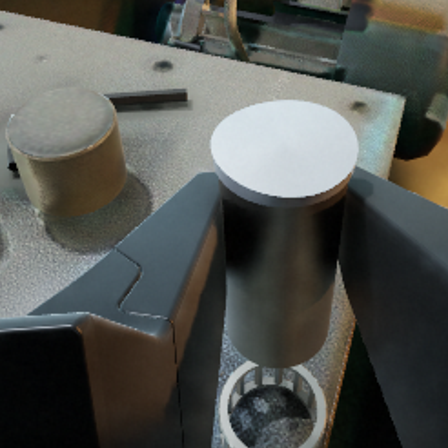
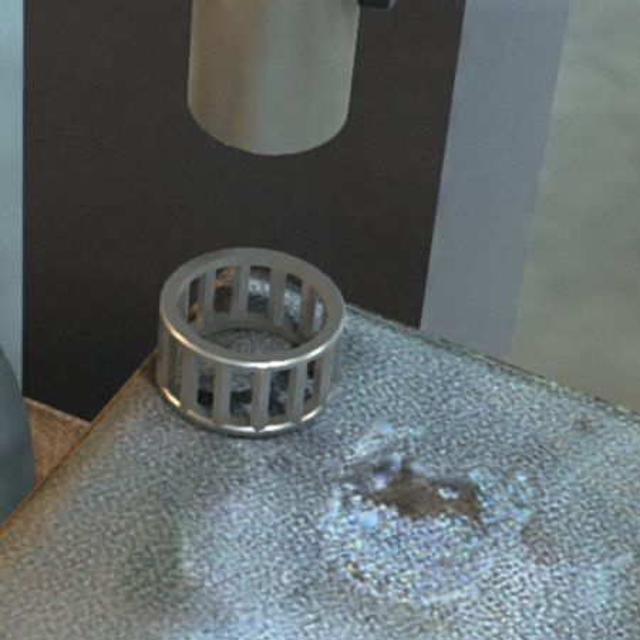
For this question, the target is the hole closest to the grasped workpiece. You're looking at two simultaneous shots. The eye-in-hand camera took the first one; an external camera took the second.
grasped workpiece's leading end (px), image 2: [267, 105]

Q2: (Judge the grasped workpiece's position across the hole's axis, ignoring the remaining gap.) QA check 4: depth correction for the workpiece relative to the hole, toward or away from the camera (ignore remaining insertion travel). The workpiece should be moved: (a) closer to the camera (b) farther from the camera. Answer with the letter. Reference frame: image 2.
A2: b

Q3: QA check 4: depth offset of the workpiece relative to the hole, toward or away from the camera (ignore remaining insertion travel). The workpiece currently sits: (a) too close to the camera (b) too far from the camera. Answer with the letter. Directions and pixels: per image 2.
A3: a
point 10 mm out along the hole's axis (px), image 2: [258, 245]

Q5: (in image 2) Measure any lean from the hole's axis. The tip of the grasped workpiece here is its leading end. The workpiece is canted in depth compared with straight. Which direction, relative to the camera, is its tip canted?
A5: Away from the camera

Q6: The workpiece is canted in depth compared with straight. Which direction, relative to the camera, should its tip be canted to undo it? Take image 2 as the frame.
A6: Toward the camera
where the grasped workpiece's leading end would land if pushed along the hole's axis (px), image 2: [250, 314]
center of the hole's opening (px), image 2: [253, 304]
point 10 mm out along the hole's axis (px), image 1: [273, 387]
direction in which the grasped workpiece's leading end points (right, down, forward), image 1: [0.00, 0.80, 0.61]
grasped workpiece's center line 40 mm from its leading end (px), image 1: [283, 170]
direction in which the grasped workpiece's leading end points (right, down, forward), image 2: [-0.15, 0.69, 0.71]
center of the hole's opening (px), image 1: [272, 406]
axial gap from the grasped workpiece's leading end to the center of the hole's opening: 33.8 mm
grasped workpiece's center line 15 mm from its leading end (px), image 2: [276, 8]
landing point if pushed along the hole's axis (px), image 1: [272, 397]
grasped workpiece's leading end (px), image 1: [277, 321]
